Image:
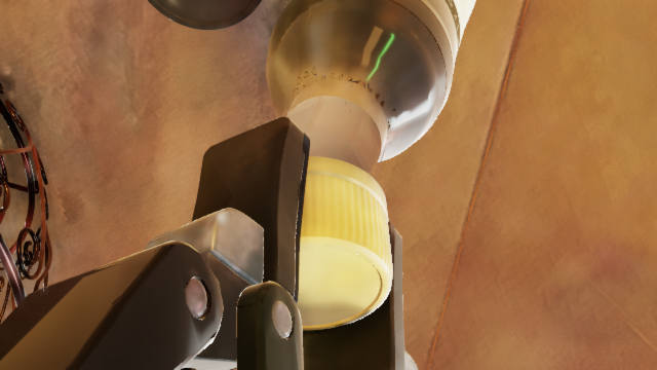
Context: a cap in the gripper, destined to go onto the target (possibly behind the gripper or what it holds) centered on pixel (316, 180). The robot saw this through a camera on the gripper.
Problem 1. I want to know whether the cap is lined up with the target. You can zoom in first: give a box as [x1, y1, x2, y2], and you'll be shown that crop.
[140, 40, 470, 370]
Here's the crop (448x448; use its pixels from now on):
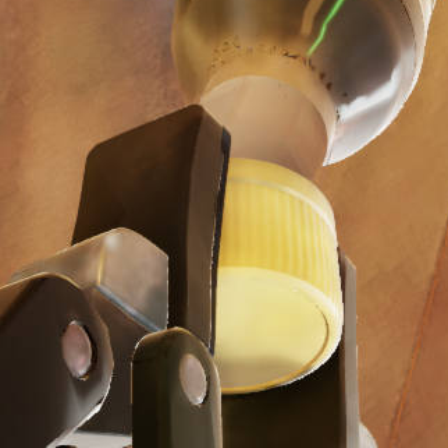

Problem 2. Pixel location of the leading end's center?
[227, 232]

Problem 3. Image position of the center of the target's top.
[240, 191]

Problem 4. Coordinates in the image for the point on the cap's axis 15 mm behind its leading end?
[228, 310]

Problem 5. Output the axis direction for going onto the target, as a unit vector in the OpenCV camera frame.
[0.19, -0.55, 0.81]

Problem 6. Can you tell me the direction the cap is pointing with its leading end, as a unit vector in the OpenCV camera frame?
[-0.03, -0.73, 0.68]

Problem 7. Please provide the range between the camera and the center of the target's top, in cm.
16.8 cm

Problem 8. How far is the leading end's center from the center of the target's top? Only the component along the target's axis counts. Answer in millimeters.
15.0 mm

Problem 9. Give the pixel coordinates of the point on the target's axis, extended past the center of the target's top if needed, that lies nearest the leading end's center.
[221, 243]

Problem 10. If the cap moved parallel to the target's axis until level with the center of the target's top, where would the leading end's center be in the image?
[246, 180]

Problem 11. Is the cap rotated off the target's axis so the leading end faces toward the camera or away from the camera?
toward

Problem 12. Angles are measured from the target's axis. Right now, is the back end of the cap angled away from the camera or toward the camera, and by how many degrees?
Away from the camera, 9 degrees

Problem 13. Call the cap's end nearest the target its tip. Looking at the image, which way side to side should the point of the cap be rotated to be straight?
Right

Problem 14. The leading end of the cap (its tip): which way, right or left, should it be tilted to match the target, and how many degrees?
Right, 16°

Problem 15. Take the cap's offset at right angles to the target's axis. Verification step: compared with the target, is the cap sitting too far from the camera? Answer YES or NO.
NO

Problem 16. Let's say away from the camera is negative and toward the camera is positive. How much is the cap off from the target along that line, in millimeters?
+2.5 mm
